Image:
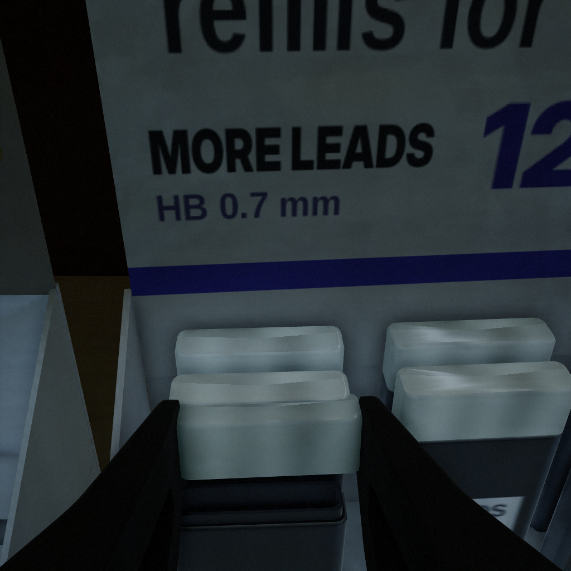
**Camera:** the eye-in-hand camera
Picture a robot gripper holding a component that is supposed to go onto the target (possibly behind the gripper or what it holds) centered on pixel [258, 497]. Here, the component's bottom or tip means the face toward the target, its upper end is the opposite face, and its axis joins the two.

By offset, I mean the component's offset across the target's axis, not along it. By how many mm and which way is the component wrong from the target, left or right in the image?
2 mm right
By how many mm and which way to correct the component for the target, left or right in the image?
2 mm left
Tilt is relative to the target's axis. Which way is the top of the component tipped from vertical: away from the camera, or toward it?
away
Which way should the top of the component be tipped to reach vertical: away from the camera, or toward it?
toward
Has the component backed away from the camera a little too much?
Yes
